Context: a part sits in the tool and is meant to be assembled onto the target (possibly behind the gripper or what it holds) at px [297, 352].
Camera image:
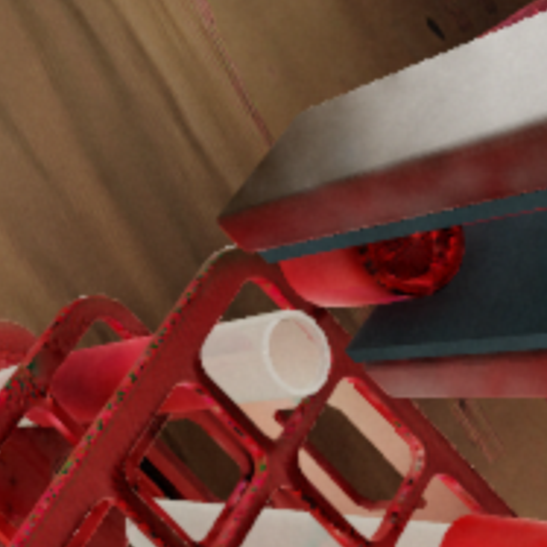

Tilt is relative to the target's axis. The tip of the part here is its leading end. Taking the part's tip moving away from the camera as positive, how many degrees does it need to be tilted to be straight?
-10.5°

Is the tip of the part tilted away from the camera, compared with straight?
Yes

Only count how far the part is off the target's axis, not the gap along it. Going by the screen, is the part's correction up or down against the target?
The correction is down on the screen.

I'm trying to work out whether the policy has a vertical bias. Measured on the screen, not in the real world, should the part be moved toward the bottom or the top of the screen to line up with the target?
Bottom

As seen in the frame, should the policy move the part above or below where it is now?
Below

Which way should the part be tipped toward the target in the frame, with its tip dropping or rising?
dropping

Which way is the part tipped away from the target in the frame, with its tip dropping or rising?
rising
